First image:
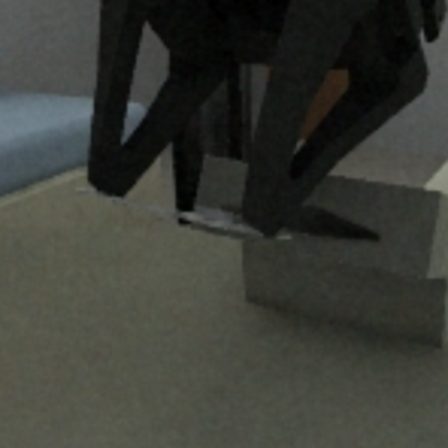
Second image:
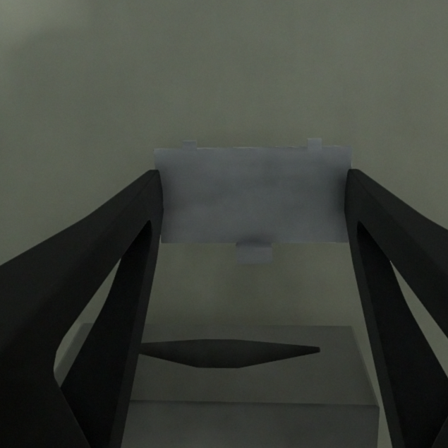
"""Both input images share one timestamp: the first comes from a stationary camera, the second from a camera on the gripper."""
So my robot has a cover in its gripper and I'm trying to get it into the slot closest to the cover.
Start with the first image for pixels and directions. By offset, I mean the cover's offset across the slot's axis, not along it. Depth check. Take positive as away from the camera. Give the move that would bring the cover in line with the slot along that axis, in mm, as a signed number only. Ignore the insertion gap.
-11.6
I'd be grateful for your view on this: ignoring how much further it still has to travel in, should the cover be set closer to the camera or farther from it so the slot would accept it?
closer
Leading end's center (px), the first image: x=218, y=218
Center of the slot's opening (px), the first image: x=295, y=216
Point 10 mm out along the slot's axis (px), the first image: x=282, y=214
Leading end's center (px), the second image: x=254, y=259
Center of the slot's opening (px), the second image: x=218, y=353
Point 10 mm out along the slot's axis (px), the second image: x=217, y=325
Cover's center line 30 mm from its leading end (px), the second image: x=252, y=168
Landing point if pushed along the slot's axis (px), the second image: x=255, y=339
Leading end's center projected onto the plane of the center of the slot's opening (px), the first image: x=264, y=226
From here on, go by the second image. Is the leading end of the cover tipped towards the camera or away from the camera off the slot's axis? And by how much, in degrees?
Away, 1°
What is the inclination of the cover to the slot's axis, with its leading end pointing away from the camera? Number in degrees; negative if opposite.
1
